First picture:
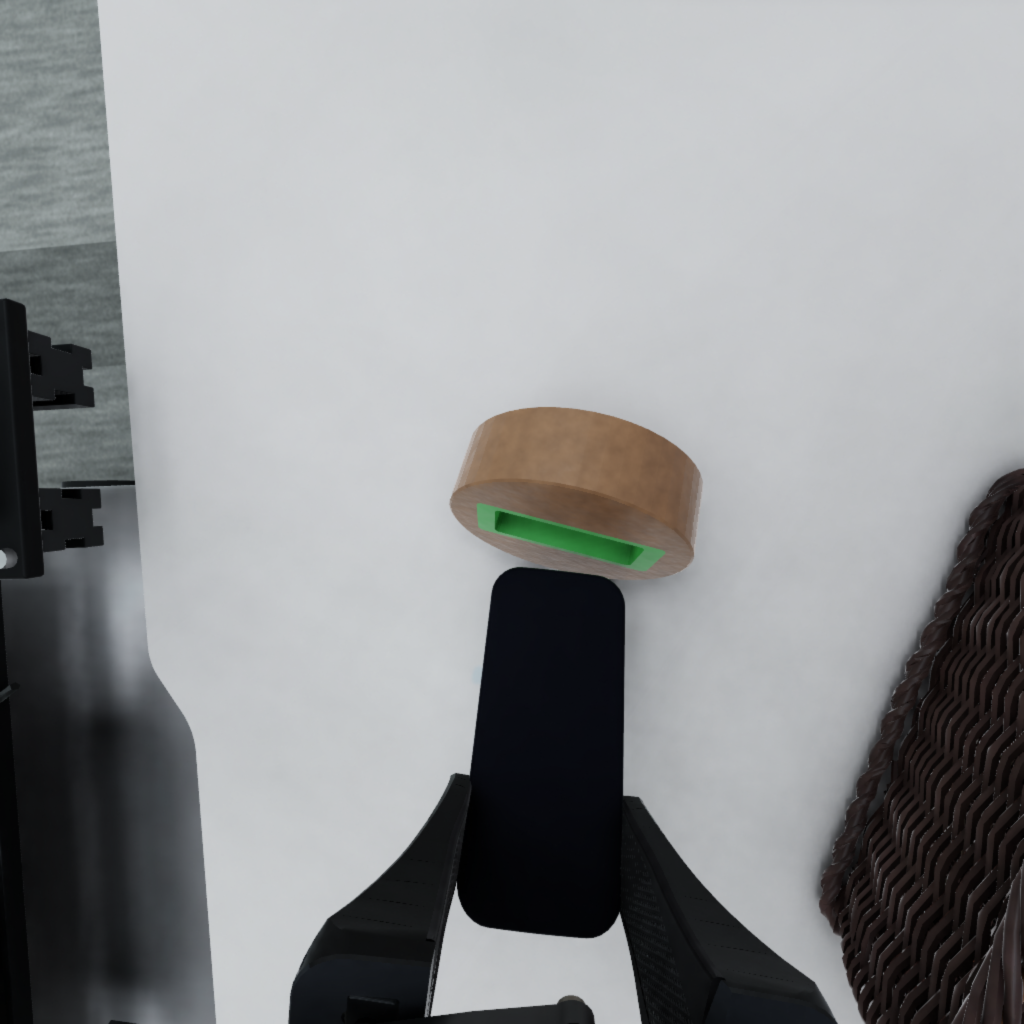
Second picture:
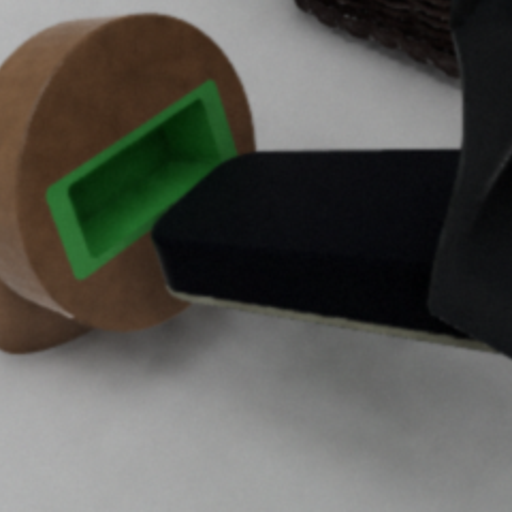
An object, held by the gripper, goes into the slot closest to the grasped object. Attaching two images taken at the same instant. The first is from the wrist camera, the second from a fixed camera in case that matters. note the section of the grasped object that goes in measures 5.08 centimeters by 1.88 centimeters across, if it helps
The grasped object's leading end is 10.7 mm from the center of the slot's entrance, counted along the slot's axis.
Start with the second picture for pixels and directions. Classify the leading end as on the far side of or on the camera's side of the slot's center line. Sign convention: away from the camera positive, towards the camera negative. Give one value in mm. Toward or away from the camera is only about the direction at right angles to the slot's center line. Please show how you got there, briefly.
The second picture: leading end at x=192, y=220, slot at x=148, y=176
The first picture: leading end at x=557, y=575, slot at x=565, y=539
Let g be the gap along the axis, d the offset away from the second picture's camera, and s the offset downward in the second picture
s ≈ 10.0 mm
In the second picture it looks 13.8 mm out along the axis: 0.7 g + 0.71 d - 0.02 s = 13.8
In the first picture it looks 0.4 mm across the axis (right is positive): 0.76 d - 0.65 s = 0.4
Solving: g = 10.8 mm, d = 9.1 mm
Answer: +9.1
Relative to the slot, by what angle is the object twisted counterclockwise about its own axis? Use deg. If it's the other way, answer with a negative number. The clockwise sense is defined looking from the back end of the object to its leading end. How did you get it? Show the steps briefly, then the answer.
Across its leading end, its midline runs from x=183, y=191 to x=202, y=248
Matched to the slot, that would run from x=183, y=191 to x=202, y=247
So it's rolled about 1° clockwise
Answer: -1
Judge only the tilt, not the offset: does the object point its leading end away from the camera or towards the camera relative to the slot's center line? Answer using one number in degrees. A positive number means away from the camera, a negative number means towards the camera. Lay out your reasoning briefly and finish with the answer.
Leading end at x=192, y=220
50 mm back along its center line: x=377, y=233
If it were straight, that would be at x=361, y=255
The difference has a component of 14.5 px away from the camera
At about 2.58 px/mm, that's 14.5 / 2.58 = 5.6 mm
Its back end leans asin(5.6 / 50) = 6° that way, so its leading end points towards the camera
Answer: -6
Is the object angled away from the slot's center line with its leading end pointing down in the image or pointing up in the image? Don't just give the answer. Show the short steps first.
Leading end at x=192, y=220
50 mm back along its center line: x=377, y=233
If it were straight, that would be at x=361, y=255
The difference has a component of 24.4 px up in the image
At about 4.38 px/mm, that's 24.4 / 4.38 = 5.6 mm
Its back end leans asin(5.6 / 50) = 6° that way, so its leading end points down in the image
Answer: Down
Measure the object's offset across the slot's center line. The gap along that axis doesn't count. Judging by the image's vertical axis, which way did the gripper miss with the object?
Down
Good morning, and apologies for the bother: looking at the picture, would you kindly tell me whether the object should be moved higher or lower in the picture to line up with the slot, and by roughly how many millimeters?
Higher, by 10.0 mm
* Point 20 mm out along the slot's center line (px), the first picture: x=553, y=589
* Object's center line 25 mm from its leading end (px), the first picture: x=553, y=639
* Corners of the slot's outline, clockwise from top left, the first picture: x=494, y=509, x=646, y=549, x=629, y=566, x=494, y=530
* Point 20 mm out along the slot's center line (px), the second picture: x=202, y=184
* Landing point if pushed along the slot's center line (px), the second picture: x=165, y=214
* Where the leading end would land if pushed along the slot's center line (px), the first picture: x=563, y=550
